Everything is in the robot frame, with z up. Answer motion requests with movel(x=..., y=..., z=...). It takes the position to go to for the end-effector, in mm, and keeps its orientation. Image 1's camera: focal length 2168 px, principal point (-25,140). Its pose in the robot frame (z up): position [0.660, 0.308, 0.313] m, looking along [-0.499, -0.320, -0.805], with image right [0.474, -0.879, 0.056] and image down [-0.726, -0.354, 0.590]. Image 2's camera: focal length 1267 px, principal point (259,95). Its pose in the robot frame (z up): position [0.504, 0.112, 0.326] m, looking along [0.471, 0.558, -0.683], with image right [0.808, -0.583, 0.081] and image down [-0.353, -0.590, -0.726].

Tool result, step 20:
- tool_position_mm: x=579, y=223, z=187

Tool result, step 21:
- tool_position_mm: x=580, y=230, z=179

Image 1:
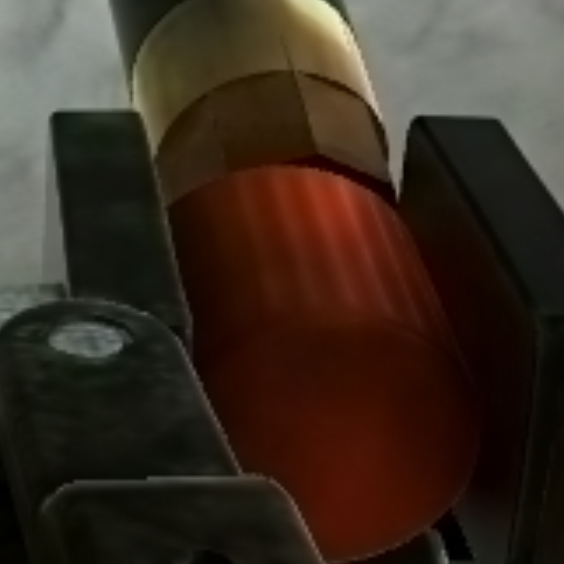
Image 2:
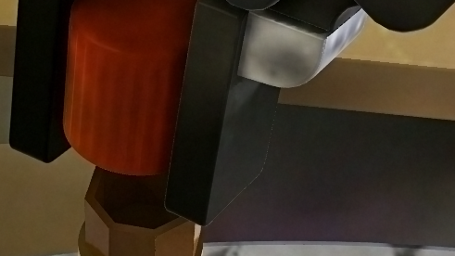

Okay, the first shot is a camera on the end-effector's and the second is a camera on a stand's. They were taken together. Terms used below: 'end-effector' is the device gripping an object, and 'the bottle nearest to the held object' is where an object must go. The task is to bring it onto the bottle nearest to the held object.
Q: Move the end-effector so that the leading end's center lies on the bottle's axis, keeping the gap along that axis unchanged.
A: movel(x=579, y=225, z=179)
